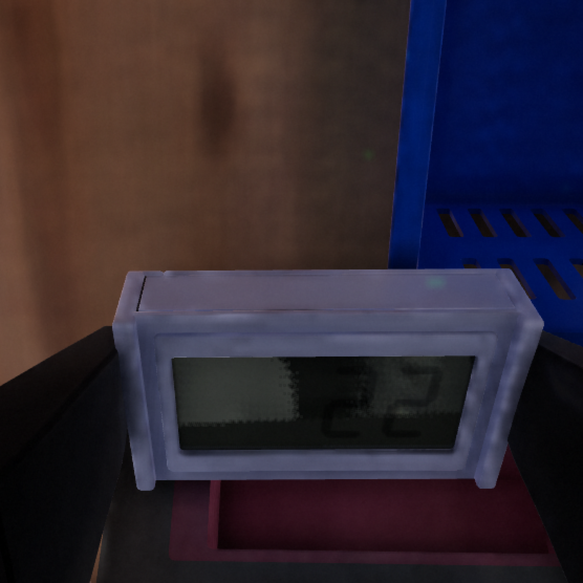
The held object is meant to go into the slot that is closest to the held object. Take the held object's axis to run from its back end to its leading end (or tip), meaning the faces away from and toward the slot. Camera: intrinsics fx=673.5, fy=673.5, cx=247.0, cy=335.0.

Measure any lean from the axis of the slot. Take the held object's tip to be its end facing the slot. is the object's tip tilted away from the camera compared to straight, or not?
no
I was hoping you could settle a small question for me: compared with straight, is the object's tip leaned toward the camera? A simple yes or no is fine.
Yes
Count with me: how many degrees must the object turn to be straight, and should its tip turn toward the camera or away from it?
21 degrees, away from the camera.
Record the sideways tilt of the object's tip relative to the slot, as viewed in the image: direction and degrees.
Right, 5°
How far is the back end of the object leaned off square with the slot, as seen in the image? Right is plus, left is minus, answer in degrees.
-5°
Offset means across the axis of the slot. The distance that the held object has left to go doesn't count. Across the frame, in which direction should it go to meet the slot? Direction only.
right
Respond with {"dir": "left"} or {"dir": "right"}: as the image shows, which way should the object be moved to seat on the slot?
{"dir": "right"}
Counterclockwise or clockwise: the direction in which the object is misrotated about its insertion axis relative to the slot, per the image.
counterclockwise
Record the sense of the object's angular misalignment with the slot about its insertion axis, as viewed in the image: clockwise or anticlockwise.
anticlockwise
